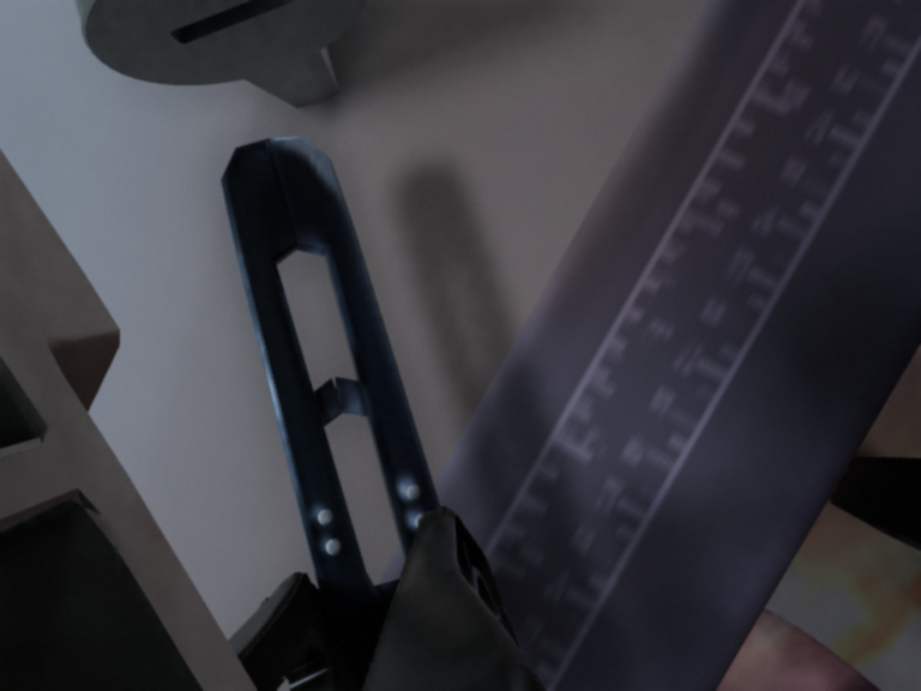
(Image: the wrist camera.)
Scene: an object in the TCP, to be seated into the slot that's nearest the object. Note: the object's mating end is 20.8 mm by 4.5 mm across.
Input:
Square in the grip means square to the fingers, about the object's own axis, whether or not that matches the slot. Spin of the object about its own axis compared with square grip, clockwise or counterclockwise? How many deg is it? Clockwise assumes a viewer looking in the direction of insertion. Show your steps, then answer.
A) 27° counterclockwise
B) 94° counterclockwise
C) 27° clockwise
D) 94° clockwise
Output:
Across its leading end, its midline runs from (231, 148) to (303, 135)
Square in the fingers, that would run from (234, 155) to (301, 128)
So it's rolled about 27° clockwise
Answer: C

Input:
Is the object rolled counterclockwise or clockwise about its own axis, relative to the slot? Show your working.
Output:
Across its leading end, its midline runs from (231, 148) to (303, 135)
Matched to the slot, that would run from (234, 154) to (301, 129)
So it's rolled about 25° clockwise
Answer: clockwise

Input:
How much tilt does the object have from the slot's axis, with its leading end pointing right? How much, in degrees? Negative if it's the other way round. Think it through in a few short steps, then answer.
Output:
Leading end at (267, 142)
50 mm back along its center line: (341, 404)
If it were straight, that would be at (339, 406)
The difference has a component of 2.3 px right
At about 5.83 px/mm, that's 2.3 / 5.83 = 0.4 mm
Its back end leans asin(0.4 / 50) = 0° that way
Answer: 0

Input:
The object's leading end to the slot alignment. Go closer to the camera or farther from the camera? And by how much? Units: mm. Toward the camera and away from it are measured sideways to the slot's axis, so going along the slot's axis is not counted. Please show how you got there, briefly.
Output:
Leading end at (267, 142), slot at (232, 16)
Gap along the axis ≈ 17.4 mm
Pushed straight in, it lands at (244, 55)
Its miss has a component of 40.1 px farther from the camera
Scale that way ≈ 2.76 px/mm
Offset = 40.1 / 2.76 = 14.5 mm
Answer: closer, 14.5 mm

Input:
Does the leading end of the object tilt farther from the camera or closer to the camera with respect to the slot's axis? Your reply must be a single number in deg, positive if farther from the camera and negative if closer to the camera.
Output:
2

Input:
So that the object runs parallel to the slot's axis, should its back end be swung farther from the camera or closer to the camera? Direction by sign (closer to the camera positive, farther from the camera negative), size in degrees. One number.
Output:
-2
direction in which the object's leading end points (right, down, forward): [-0.29, -0.94, 0.19]
